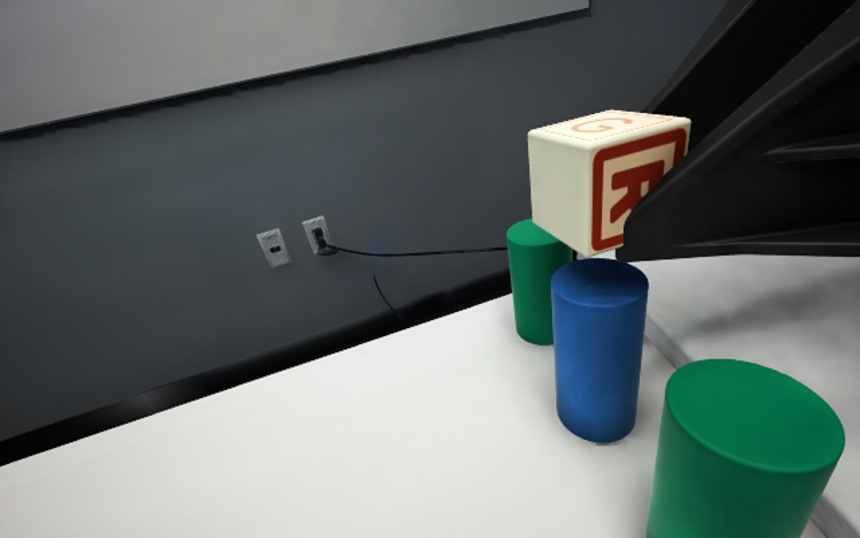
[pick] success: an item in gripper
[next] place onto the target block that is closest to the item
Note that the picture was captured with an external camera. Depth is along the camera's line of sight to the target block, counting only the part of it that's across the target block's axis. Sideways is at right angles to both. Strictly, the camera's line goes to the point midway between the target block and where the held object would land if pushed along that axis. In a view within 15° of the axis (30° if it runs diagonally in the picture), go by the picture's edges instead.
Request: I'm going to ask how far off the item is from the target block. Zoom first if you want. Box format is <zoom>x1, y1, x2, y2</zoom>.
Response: <zoom>440, 100, 760, 420</zoom>
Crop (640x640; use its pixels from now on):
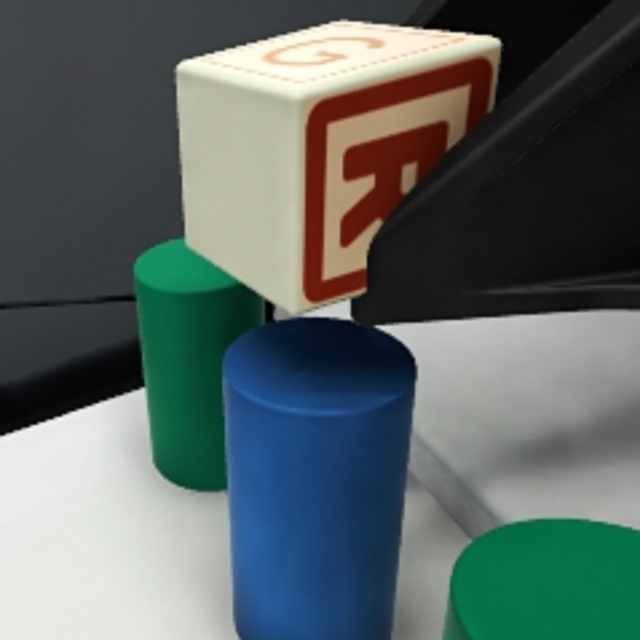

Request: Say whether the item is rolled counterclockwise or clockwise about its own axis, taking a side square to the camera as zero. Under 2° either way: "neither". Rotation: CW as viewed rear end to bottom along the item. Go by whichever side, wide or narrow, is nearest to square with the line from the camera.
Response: counterclockwise

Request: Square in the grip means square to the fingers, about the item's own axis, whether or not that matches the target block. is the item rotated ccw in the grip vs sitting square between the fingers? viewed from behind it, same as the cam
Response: yes

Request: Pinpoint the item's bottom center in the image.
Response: (316, 255)

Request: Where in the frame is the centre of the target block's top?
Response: (315, 359)

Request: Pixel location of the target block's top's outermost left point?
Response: (221, 356)

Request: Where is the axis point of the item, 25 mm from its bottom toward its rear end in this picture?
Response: (318, 82)

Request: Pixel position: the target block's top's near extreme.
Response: (314, 412)

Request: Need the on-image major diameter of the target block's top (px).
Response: 196 px

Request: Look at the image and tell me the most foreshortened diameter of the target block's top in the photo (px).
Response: 97 px

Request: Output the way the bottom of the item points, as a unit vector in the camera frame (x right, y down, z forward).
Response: [0.19, 0.86, 0.47]

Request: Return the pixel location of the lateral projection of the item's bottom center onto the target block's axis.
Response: (317, 254)

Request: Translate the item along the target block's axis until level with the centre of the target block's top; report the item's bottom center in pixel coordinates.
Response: (313, 359)
